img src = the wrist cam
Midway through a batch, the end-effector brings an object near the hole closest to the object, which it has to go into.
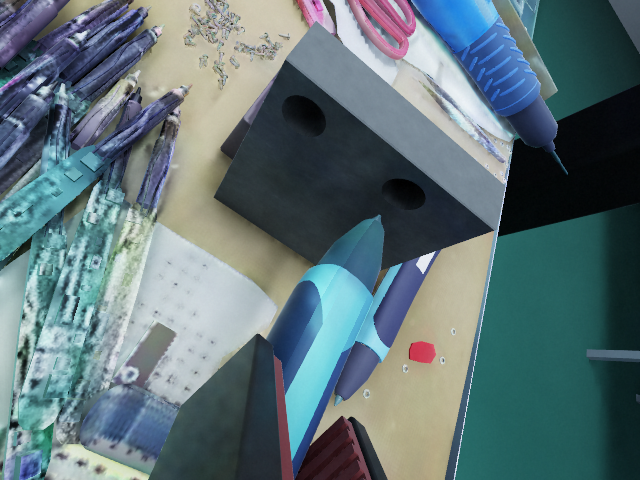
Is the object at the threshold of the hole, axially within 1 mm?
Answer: No
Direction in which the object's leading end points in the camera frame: [0.47, -0.67, 0.57]
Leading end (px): (379, 216)
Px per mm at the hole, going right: 3.1

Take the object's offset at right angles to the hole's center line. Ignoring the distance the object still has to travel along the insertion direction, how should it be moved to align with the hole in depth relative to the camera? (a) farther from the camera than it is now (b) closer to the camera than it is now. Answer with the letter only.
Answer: b

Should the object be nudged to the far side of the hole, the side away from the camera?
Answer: No
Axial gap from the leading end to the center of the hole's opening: 7 mm
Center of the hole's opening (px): (403, 194)
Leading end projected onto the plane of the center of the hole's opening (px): (386, 200)

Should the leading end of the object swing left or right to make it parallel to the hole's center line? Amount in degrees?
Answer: 6 degrees left
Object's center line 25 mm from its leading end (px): (347, 269)
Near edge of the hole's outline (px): (409, 180)

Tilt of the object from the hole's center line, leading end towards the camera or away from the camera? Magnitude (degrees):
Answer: 8 degrees away

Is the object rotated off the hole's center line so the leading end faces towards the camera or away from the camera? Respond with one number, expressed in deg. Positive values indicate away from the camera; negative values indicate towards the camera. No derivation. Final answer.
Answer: 8
